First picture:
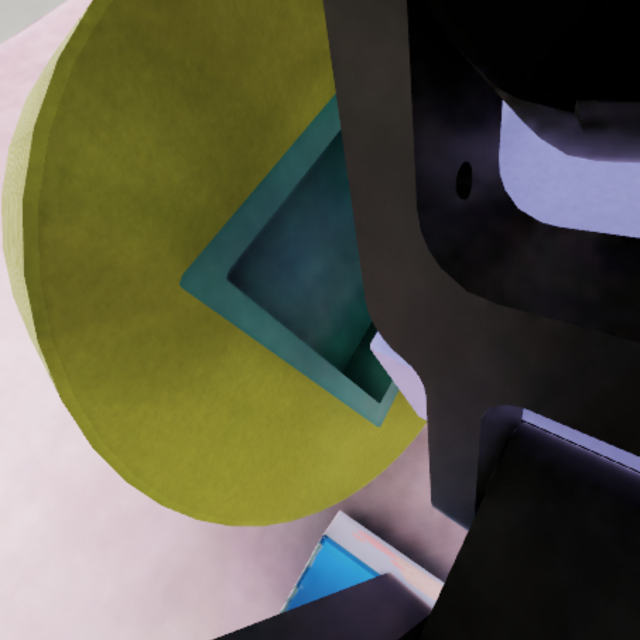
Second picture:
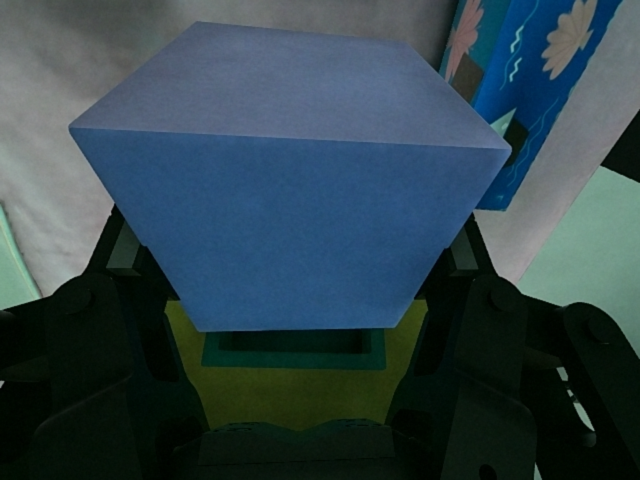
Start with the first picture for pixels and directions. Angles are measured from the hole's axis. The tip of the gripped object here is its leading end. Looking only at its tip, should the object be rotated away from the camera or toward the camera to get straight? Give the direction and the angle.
Away from the camera, 16°
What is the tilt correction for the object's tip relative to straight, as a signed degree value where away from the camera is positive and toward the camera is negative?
+16°
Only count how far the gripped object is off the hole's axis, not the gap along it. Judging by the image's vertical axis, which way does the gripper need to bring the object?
Up
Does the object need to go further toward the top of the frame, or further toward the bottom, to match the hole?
Further toward the top
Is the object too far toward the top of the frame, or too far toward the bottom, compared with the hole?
Too far toward the bottom
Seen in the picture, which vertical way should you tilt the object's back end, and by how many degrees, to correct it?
Up, 9°
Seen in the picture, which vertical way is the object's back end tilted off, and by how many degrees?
Down, 9°
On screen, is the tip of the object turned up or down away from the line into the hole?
up
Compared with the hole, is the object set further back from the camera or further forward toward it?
Further back
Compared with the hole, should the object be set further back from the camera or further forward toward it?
Further forward
